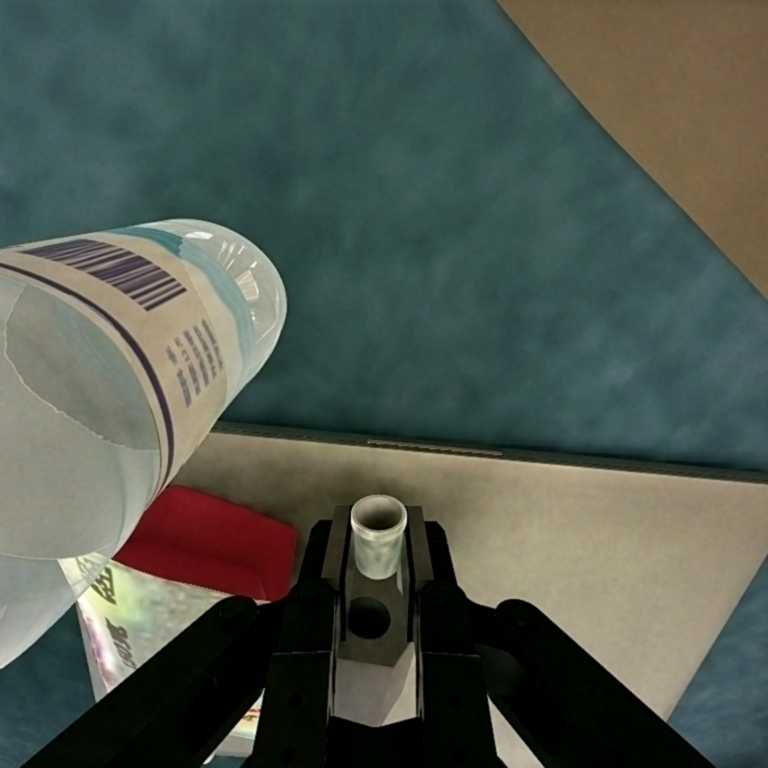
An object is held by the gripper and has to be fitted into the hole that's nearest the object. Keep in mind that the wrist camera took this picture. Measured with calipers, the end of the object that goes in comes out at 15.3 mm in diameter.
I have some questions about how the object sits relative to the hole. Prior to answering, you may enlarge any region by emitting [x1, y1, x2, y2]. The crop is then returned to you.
[230, 410, 460, 640]
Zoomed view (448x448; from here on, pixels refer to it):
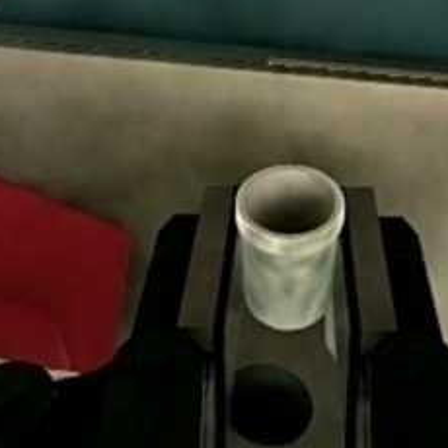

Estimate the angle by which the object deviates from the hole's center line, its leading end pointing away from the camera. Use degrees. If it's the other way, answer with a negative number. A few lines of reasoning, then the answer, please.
Leading end at (288, 298)
20 mm back along its center line: (289, 209)
If it were straight, that would be at (309, 206)
The difference has a component of 6.3 px closer to the camera
At about 4.14 px/mm, that's 6.3 / 4.14 = 1.5 mm
Its tail end leans asin(1.5 / 20) = 4° that way, so its leading end points farther from the camera
Answer: 4

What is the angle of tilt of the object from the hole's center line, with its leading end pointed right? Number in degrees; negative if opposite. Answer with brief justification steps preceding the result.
Leading end at (288, 298)
20 mm back along its center line: (289, 209)
If it were straight, that would be at (309, 206)
The difference has a component of 18.1 px left
At about 6.27 px/mm, that's 18.1 / 6.27 = 2.9 mm
Its tail end leans asin(2.9 / 20) = 8° that way, so its leading end points right
Answer: 8
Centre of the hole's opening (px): (267, 402)
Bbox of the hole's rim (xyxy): [221, 363, 312, 445]
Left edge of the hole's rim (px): (222, 390)
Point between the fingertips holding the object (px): (288, 253)
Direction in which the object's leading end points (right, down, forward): [-0.02, 0.89, 0.45]
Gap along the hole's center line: 25.2 mm
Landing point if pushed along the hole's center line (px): (265, 402)
